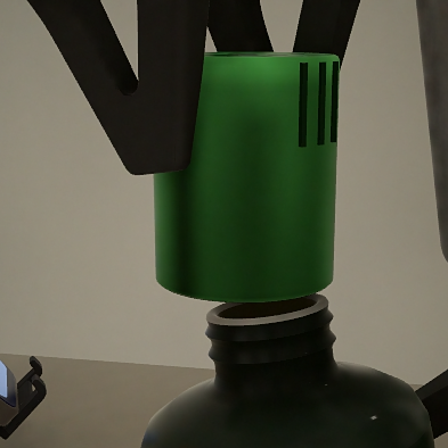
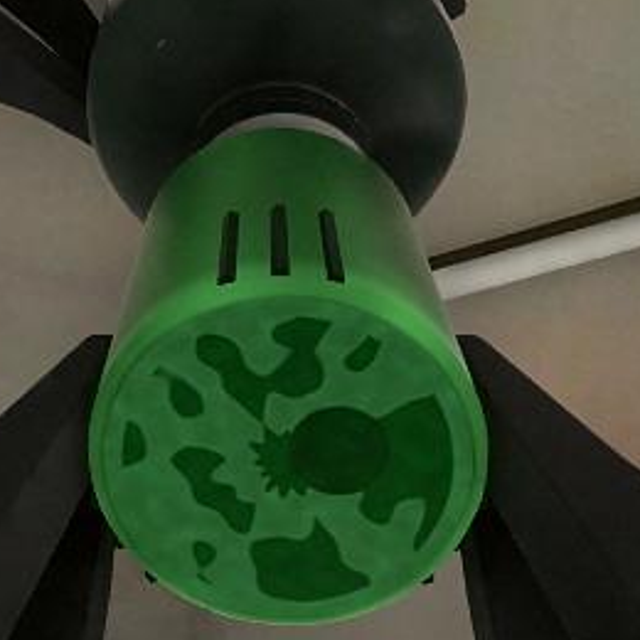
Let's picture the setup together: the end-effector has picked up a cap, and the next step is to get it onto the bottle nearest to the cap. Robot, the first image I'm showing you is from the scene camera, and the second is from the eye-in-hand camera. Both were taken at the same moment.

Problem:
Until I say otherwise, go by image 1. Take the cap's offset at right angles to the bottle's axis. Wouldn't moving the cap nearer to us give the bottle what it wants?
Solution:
Yes
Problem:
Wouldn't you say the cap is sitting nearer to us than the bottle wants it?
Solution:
No
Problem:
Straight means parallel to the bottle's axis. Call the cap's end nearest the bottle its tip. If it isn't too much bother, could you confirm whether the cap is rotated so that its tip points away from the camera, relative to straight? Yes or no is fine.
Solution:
Yes
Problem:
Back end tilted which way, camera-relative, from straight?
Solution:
Toward the camera.
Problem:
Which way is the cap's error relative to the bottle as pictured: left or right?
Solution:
Left
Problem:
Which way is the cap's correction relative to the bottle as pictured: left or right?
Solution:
Right
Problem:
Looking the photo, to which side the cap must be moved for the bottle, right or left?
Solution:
Right
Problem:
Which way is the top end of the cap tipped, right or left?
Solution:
It's tipped right.
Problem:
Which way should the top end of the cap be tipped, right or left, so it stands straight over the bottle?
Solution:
It should be tipped left.
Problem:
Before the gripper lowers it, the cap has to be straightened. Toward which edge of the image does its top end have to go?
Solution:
Left
